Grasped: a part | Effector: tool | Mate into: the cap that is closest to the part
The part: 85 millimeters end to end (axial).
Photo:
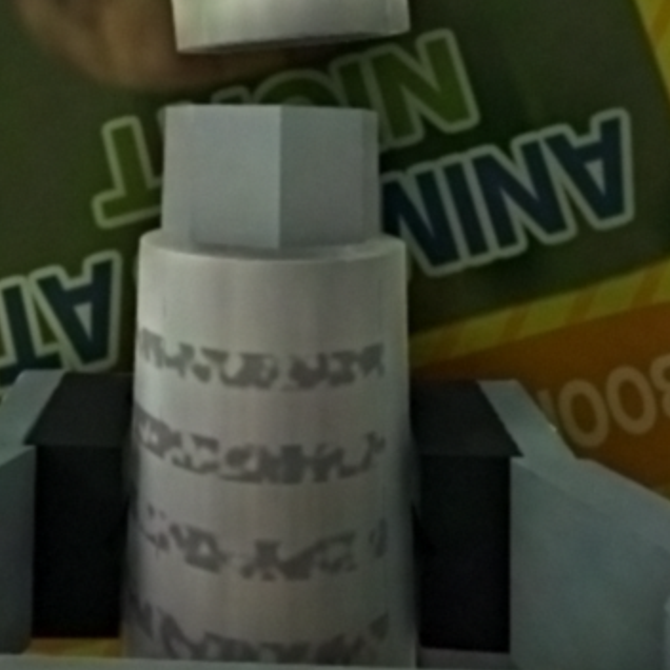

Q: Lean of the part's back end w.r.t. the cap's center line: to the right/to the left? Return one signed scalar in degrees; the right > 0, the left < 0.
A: -6

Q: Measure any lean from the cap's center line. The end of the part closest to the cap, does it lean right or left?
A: It leans right.

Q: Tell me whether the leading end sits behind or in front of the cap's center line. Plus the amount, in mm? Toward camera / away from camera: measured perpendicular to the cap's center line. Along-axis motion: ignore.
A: Can't tell exactly from this view: somewhere between 24.0 mm in front and 2.0 mm in front. I'd look again from closer, or from another side.

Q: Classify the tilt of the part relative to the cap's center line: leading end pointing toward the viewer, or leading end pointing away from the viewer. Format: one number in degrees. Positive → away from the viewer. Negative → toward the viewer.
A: +5

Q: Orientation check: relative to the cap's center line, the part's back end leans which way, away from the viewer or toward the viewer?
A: Toward
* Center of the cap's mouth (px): (292, 42)
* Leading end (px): (272, 108)
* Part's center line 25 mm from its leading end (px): (270, 344)
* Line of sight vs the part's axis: 88°
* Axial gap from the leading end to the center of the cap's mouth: 7.6 mm
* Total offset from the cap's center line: 8.0 mm
